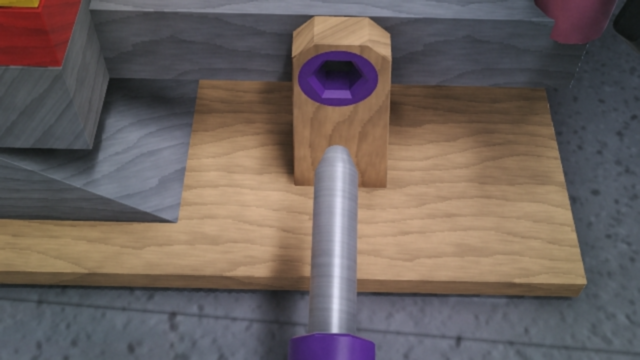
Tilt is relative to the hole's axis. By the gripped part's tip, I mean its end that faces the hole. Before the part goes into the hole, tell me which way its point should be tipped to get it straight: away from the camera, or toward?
Away

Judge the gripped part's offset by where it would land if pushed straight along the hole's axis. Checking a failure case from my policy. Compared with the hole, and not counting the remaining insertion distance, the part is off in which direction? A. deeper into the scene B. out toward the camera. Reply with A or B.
B

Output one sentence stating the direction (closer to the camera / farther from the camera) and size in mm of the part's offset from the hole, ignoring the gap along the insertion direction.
The part is 7 mm closer to the camera.

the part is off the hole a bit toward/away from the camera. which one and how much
toward, 7 mm
